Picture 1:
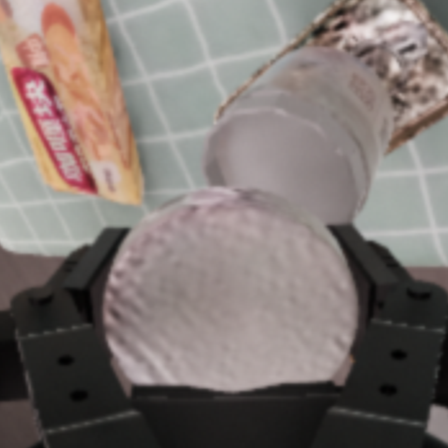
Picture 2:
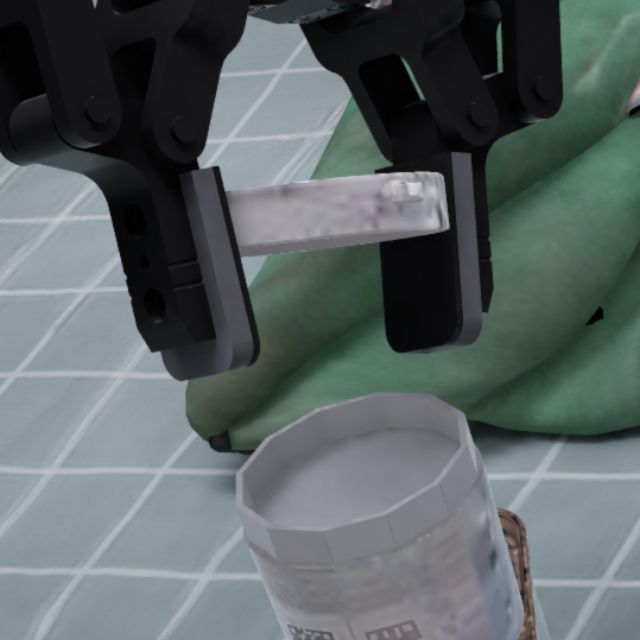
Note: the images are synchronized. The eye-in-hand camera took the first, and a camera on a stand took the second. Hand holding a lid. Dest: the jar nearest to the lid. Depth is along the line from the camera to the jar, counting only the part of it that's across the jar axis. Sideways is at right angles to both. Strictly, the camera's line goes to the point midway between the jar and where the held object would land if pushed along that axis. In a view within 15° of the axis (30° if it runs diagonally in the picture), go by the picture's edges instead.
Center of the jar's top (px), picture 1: [276, 183]
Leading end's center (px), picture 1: [230, 299]
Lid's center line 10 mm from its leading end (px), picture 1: [230, 323]
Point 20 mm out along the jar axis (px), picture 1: [247, 225]
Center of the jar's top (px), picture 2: [350, 459]
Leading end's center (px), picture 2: [309, 245]
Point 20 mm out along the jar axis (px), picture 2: [321, 375]
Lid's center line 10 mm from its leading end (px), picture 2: [303, 193]
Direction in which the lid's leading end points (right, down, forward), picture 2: [0.11, 0.99, 0.00]
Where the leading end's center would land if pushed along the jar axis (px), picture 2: [374, 439]
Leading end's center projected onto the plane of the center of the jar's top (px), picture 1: [300, 188]
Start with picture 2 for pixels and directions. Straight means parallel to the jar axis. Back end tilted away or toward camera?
away
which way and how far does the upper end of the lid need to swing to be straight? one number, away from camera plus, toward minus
-29°
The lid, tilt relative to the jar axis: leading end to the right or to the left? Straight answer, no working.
Left
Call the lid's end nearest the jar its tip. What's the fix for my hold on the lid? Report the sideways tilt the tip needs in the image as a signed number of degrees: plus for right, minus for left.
12°
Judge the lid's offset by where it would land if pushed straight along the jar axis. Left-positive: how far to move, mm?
6 mm
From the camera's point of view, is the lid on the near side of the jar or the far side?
The far side.
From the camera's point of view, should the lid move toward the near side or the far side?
Toward the near side.
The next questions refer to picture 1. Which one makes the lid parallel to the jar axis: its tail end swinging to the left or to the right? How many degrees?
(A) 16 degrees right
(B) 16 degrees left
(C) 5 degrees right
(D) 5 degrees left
B
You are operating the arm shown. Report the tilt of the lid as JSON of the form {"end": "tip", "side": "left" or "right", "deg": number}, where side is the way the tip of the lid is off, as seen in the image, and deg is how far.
{"end": "tip", "side": "left", "deg": 16}
